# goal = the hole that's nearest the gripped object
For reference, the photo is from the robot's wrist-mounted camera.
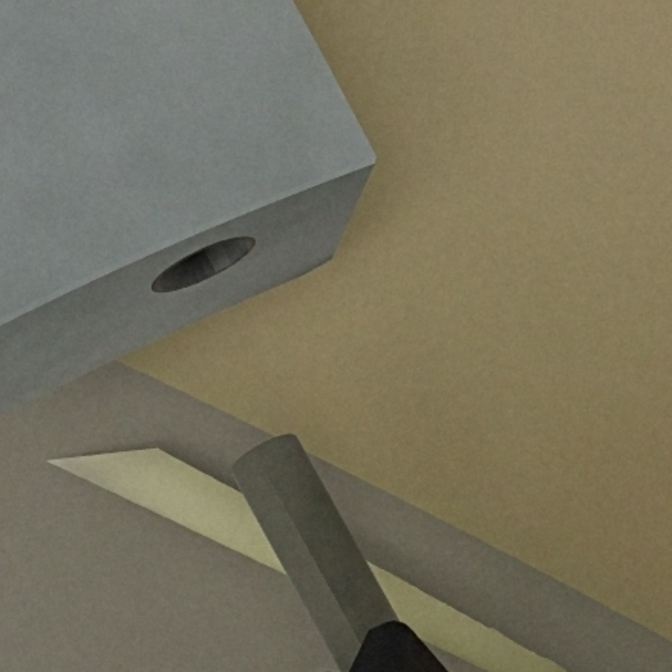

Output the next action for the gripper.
Tilt the gripped object's back end 3 degrees to the left and 8 degrees further from the camera, pivoting on its leading end. Move the gripped object 3 mm to the right and 2 mm nearer to the camera. Then push it straight in.
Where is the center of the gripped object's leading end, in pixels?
[262, 451]
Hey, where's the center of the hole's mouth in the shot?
[203, 265]
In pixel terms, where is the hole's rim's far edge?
[208, 276]
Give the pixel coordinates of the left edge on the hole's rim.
[158, 286]
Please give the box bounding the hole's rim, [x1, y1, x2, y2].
[158, 240, 248, 289]
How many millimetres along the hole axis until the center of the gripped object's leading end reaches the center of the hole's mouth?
21 mm
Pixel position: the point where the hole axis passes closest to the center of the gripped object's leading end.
[286, 438]
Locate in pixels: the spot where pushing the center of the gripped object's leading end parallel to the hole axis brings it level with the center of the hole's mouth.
[180, 280]
